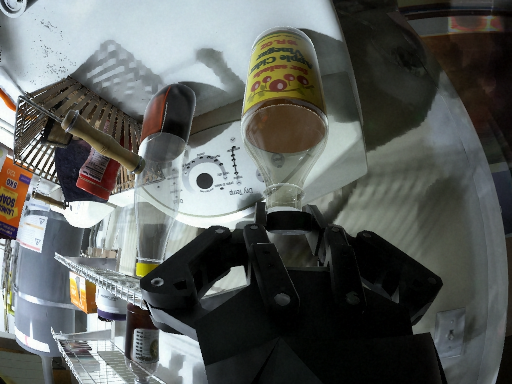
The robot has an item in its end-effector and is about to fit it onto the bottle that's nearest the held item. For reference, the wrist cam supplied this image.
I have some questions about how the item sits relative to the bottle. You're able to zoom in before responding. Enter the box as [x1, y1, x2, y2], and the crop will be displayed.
[250, 160, 350, 260]
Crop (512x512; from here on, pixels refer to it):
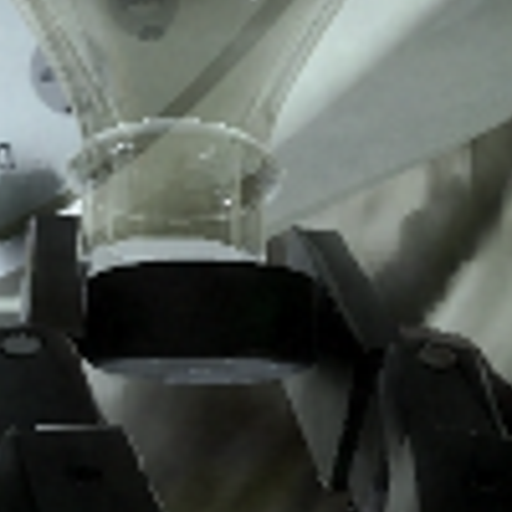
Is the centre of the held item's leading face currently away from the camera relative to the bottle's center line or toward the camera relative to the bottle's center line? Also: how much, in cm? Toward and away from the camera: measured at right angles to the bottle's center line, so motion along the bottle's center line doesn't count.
Unclear from this view: probably between 0.00 cm and 1.10 cm away. A closer look or another angle would help.
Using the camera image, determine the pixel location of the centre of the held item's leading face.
[202, 282]
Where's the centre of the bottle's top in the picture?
[172, 266]
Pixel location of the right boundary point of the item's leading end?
[316, 283]
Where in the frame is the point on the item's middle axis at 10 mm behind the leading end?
[200, 358]
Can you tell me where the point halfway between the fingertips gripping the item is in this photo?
[181, 278]
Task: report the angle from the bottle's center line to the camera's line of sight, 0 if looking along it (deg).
74°
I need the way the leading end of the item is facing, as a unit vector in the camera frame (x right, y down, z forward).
[0.05, -0.95, 0.29]
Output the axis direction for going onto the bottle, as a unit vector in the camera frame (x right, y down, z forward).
[0.06, -0.93, 0.36]
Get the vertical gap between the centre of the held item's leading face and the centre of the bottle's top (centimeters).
0.15 cm
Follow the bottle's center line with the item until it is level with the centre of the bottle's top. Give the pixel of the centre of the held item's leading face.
[202, 271]
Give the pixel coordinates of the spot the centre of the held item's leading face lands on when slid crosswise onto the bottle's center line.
[172, 277]
